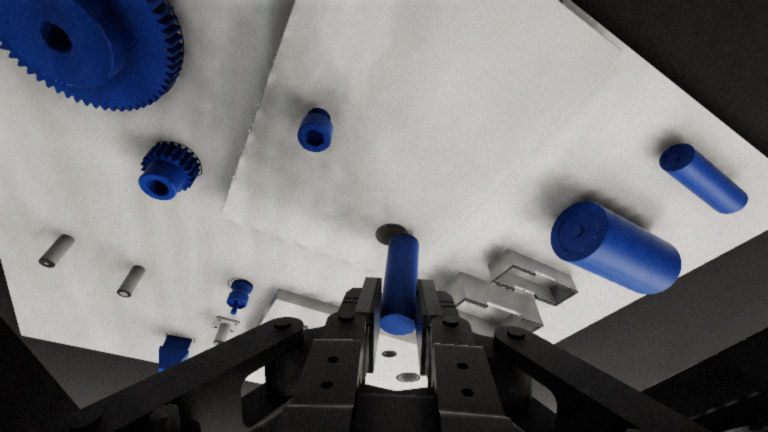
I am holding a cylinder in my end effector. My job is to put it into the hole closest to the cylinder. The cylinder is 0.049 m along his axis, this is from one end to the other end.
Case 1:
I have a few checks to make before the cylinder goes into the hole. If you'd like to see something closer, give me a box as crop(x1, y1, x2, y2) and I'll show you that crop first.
crop(320, 200, 480, 360)
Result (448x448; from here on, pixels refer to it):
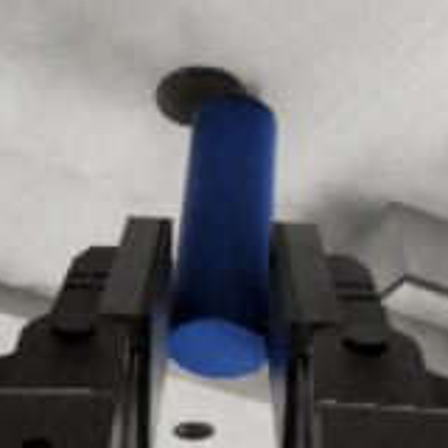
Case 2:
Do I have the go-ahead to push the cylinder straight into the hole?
No. Tilt the cylinder's back end 5° right and 4° to the far side, pivoting on its leading end. Shift the cylinder 0.006 m left and 0.004 m to the near side. Then slide it straight in.
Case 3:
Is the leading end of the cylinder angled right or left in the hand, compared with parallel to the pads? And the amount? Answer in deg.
3° right
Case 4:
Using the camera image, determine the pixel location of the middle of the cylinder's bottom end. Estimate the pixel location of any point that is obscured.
(234, 123)
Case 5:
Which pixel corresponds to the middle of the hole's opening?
(200, 98)
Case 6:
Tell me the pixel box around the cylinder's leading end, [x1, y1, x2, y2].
[192, 91, 277, 152]
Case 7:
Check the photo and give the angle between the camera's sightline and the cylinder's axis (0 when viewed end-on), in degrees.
45
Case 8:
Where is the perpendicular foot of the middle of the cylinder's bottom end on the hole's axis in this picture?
(200, 108)
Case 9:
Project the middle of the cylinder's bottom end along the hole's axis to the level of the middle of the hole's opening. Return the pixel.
(234, 113)
